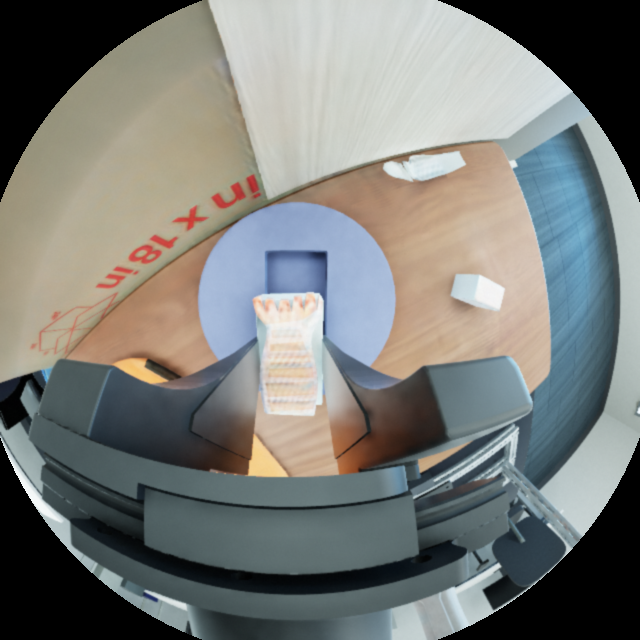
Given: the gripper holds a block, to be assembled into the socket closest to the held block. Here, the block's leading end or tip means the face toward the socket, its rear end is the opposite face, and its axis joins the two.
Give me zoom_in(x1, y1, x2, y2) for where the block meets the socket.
zoom_in(180, 220, 430, 470)
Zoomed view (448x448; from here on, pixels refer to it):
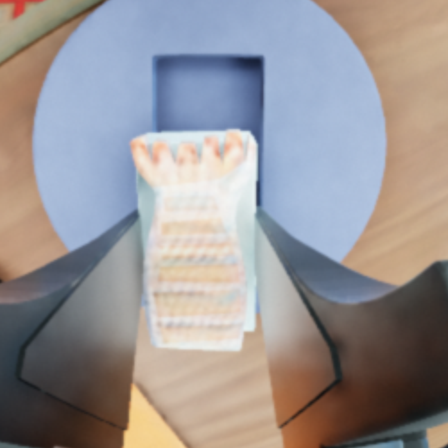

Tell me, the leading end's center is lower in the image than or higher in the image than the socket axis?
lower

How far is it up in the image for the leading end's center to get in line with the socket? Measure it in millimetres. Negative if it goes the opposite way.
25.3

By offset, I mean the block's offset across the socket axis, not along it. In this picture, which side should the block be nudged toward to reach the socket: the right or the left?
It should be nudged toward the right.

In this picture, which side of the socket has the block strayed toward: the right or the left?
It has strayed toward the left.

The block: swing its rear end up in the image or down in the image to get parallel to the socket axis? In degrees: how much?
up, 4 degrees

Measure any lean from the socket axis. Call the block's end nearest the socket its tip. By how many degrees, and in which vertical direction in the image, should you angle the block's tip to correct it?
4° down

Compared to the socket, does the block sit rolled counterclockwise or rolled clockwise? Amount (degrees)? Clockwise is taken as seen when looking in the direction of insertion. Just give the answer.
counterclockwise, 1 degree
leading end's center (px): (200, 223)
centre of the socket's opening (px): (207, 152)
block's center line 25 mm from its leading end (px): (198, 251)
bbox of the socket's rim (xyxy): [152, 54, 264, 246]
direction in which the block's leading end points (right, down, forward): [-0.08, -0.25, 0.96]

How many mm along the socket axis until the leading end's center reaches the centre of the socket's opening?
Can't tell exactly from nearly end-on: about 0 to 9 mm. A side view would settle it.
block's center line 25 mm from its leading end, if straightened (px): (197, 246)
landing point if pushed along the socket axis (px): (200, 220)
